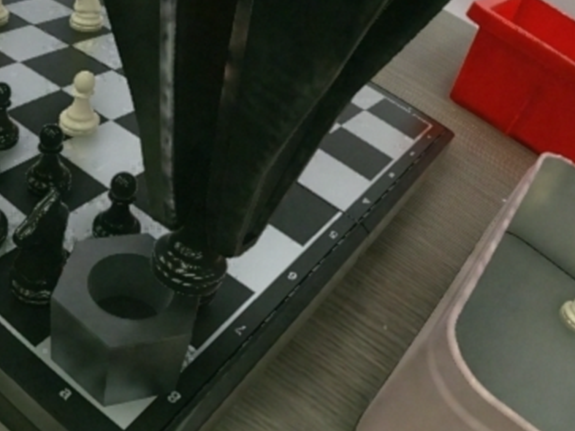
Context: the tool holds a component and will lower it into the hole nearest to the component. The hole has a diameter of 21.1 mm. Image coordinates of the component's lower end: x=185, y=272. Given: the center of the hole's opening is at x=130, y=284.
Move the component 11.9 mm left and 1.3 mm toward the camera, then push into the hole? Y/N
No. Tilt the component's rear end 5 deg left and 10 deg toward the camera, pivoting on its bottom. Then make that move, and guide it straight in.
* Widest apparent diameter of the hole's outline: 87 px
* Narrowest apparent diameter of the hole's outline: 66 px
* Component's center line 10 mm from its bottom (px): x=198, y=237
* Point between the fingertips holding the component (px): x=230, y=207
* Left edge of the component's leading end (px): x=149, y=261
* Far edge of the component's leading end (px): x=188, y=251
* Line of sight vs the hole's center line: 42 deg
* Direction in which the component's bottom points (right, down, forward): [-0.40, 0.75, 0.53]

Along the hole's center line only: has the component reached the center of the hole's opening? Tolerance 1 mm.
No
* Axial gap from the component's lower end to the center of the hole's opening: 6.9 mm
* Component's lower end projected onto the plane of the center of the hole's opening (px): x=179, y=291
